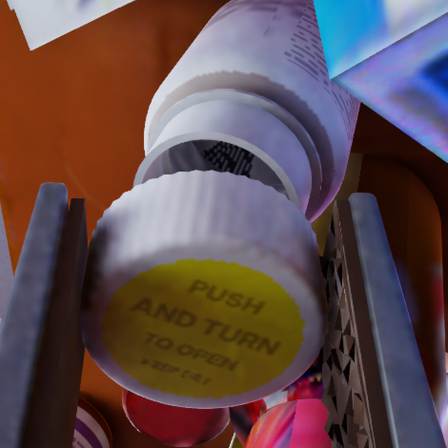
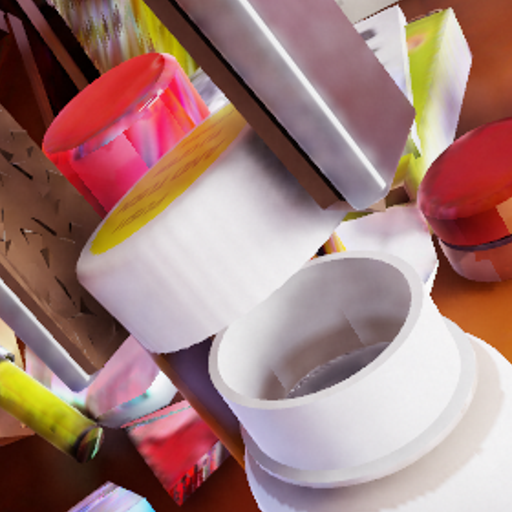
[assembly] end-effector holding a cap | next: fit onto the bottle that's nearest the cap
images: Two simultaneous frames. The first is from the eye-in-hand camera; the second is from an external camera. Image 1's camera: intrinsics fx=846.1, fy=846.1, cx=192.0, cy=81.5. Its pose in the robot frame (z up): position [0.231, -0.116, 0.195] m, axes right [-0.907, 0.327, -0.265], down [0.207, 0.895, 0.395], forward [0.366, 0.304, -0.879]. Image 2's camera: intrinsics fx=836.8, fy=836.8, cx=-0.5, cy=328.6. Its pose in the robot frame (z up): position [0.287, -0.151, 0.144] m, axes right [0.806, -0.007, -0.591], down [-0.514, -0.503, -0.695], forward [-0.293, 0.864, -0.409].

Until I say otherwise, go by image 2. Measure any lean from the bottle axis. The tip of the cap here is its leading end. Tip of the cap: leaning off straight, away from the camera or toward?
Toward
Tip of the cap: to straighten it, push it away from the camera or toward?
Away
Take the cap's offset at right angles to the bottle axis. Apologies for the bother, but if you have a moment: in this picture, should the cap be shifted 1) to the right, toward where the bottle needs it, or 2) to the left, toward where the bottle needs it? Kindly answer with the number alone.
1
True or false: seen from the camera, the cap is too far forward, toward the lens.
False
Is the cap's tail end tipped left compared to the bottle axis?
Yes
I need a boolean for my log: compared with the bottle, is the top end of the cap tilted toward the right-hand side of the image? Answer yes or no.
no
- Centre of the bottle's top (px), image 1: [214, 209]
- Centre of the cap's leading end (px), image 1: [203, 260]
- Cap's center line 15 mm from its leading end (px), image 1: [202, 333]
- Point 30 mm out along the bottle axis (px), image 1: [165, 317]
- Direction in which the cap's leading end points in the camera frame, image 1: [0.02, -0.53, 0.85]
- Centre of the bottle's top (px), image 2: [308, 325]
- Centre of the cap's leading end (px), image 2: [246, 252]
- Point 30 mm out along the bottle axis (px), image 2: [203, 160]
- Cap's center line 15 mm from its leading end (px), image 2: [171, 173]
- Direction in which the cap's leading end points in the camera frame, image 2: [0.71, 0.68, 0.16]
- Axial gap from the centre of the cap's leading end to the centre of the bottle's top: 14.7 mm
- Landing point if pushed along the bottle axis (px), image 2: [295, 327]
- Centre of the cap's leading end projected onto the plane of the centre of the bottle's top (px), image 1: [224, 212]
